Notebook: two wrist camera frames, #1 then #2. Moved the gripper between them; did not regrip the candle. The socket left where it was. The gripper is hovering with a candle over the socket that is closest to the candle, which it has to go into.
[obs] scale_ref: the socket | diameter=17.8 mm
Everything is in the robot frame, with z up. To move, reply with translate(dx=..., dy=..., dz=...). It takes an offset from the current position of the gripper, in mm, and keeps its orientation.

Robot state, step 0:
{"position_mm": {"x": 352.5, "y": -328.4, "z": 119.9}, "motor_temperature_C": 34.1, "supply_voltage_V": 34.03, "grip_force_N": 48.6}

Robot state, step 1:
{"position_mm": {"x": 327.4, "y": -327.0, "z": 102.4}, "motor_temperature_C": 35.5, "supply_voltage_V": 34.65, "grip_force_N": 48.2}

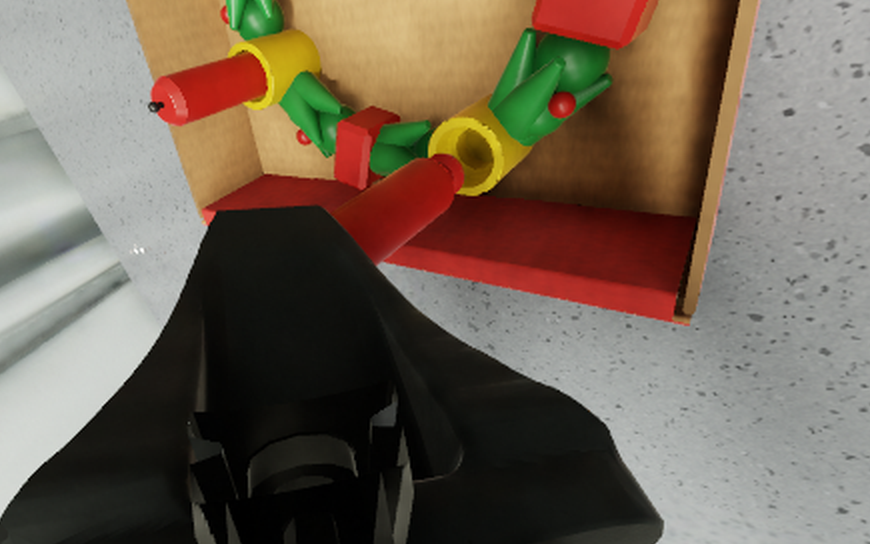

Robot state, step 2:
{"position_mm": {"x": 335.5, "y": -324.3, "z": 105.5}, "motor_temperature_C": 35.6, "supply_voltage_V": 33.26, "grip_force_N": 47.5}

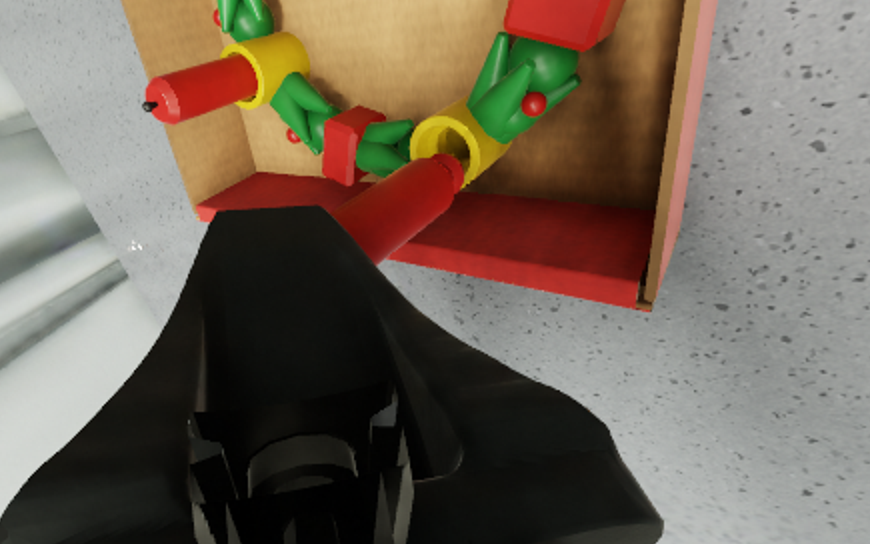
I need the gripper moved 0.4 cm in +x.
translate(dx=4.0, dy=0.0, dz=0.0)
